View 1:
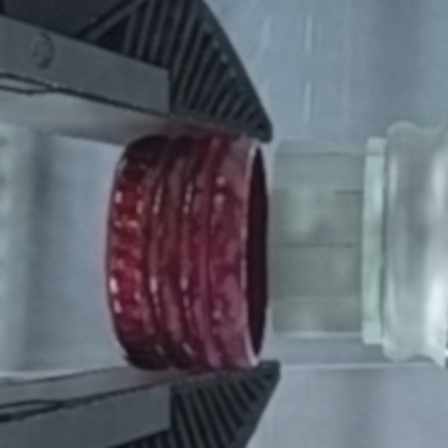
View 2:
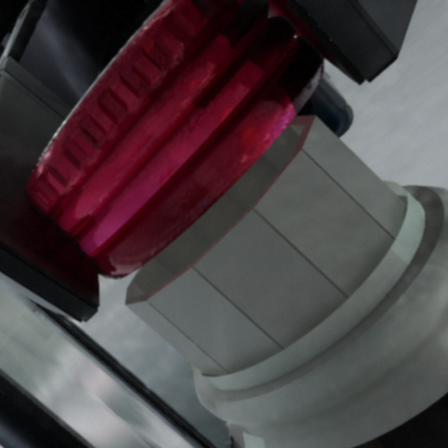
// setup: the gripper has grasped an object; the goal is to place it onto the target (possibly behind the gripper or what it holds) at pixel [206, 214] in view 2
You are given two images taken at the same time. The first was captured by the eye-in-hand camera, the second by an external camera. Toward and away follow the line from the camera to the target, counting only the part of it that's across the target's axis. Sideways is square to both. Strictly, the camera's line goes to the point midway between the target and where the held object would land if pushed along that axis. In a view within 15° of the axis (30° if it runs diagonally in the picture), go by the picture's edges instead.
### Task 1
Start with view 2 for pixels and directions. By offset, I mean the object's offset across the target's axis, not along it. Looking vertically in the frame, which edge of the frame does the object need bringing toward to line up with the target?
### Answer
The bottom edge
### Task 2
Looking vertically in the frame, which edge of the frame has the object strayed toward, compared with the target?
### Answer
The top edge
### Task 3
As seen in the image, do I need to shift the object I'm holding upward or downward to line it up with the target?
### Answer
downward
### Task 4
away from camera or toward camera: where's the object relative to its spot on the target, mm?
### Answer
away from camera, 2.9 mm
